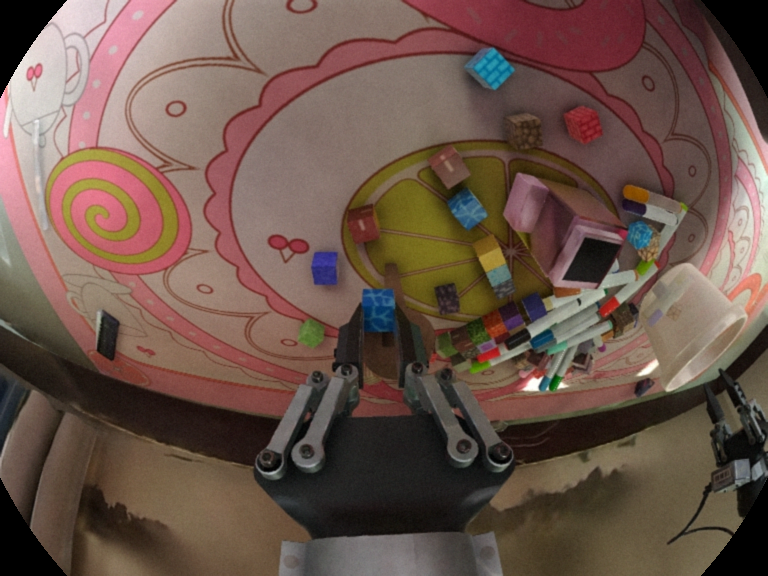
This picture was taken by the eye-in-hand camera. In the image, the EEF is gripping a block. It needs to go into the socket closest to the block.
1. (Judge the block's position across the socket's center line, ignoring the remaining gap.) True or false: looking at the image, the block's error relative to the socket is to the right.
False

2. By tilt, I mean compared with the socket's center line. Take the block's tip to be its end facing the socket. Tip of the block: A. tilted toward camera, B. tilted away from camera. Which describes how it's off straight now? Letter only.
A

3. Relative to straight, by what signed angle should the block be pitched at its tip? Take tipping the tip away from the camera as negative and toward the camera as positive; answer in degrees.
-11°

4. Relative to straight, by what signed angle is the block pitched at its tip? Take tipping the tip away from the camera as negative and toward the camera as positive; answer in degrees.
+11°
